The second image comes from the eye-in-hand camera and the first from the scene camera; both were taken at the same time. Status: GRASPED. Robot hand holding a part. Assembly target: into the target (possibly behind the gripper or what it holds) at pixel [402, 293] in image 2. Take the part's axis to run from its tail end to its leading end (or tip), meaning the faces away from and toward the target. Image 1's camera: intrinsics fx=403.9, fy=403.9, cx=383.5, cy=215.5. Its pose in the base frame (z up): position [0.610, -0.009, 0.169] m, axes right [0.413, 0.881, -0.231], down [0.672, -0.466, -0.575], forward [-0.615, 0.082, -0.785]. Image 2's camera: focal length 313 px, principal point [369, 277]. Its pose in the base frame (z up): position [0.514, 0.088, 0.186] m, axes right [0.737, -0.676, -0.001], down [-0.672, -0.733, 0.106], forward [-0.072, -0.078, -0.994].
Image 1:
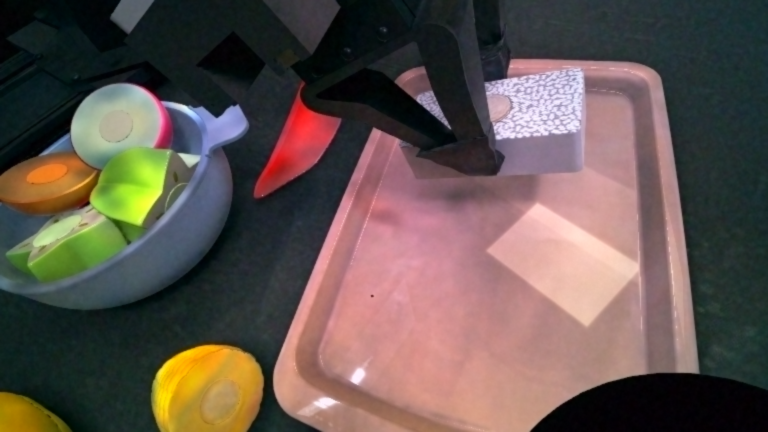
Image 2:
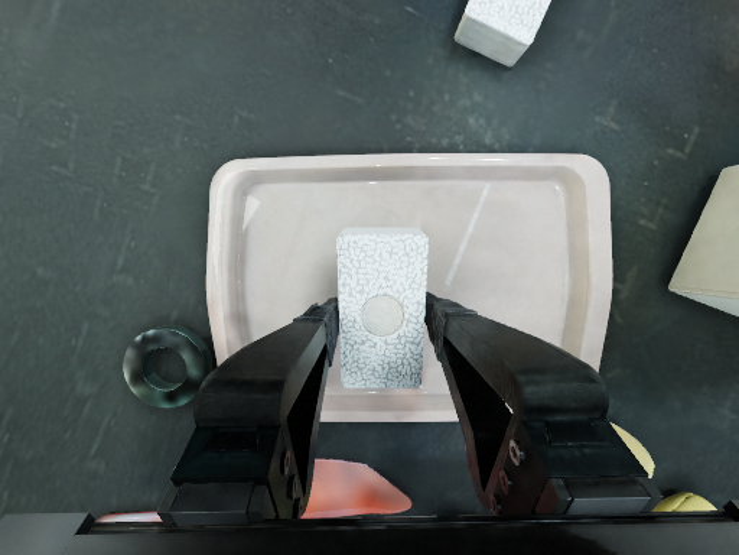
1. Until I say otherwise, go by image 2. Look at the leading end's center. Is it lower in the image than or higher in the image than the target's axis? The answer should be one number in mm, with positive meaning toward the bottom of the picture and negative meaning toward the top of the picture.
-0.6
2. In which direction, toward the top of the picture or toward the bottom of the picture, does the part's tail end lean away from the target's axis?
down
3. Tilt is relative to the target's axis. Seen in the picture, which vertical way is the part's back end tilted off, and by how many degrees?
Down, 10°
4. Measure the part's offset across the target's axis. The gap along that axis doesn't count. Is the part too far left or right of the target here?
left
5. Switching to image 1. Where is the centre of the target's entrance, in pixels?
[491, 201]
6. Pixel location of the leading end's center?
[496, 146]
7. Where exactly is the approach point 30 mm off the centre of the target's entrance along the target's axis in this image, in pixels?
[489, 157]
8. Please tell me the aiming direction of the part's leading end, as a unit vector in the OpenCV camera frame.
[0.39, 0.59, 0.71]
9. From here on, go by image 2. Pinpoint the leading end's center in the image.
[381, 299]
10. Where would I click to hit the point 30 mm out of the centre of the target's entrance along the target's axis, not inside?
[409, 303]
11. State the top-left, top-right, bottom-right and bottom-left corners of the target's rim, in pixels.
[214, 170], [592, 168], [576, 407], [227, 408]
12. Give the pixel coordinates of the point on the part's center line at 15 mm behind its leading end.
[382, 311]
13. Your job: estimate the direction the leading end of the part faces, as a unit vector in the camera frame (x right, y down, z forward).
[0.01, -0.28, 0.96]
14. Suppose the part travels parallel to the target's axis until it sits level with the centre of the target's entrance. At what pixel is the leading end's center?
[379, 292]
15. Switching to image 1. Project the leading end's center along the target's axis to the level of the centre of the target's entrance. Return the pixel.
[496, 180]
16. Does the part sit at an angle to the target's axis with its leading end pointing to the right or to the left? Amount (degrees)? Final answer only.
10° right
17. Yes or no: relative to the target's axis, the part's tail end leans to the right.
no
